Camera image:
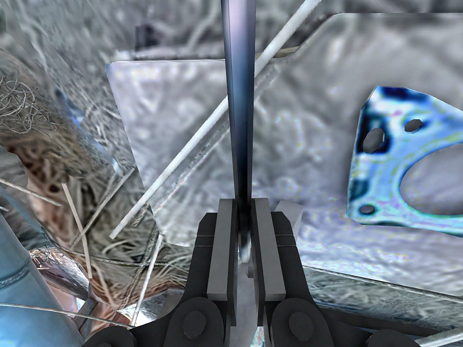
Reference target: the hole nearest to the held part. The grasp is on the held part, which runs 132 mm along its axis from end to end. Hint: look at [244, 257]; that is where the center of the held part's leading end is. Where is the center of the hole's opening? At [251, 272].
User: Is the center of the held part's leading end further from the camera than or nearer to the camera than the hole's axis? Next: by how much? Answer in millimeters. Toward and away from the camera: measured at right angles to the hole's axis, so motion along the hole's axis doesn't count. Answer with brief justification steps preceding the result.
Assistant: Leading end at [244, 257], hole at [251, 272]
Gap along the axis ≈ 1.4 mm
Pushed straight in, it lands at [244, 259]
Its miss has a component of 12.7 px further from the camera
Scale that way ≈ 1.74 px/mm
Offset = 12.7 / 1.74 = 7.3 mm
Final answer: further, 7.3 mm

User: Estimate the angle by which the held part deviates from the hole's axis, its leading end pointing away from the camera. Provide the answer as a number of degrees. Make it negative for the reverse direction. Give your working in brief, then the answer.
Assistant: If it were straight, the held part would be seen about 31° from end-on
It's seen about 21° from end-on
Its tail end leans 31 - 21 = 10° nearer to the camera, so its leading end points further from the camera
Final answer: +10

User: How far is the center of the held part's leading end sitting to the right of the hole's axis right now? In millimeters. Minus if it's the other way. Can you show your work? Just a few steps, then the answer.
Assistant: Leading end at [244, 257], hole at [251, 272]
Gap along the axis ≈ 1.4 mm
Pushed straight in, it lands at [244, 259]
Its miss has a component of 6.5 px to the left
Scale that way ≈ 1.83 px/mm
Offset = 6.5 / 1.83 = 3.6 mm
Final answer: -3.6
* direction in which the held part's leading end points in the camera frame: [0.06, 0.69, 0.73]
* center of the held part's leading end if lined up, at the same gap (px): [251, 270]
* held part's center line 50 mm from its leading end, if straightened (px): [242, 190]
